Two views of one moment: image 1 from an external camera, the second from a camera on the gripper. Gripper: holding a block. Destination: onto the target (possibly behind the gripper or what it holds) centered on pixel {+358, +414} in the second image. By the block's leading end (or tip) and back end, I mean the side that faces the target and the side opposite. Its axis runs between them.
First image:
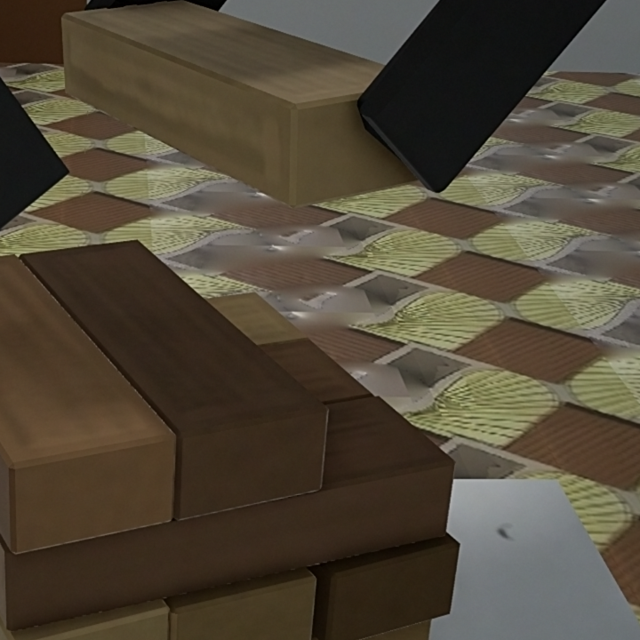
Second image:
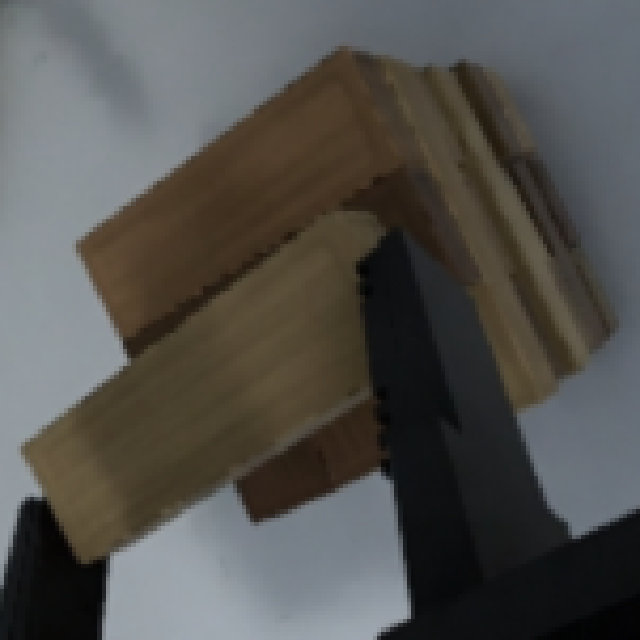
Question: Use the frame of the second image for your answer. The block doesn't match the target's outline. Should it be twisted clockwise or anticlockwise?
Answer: clockwise
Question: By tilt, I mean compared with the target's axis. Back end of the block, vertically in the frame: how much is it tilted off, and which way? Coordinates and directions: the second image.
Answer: 2.6°, up
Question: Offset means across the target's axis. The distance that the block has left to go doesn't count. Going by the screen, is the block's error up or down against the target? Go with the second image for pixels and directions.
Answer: The error is up on the screen.
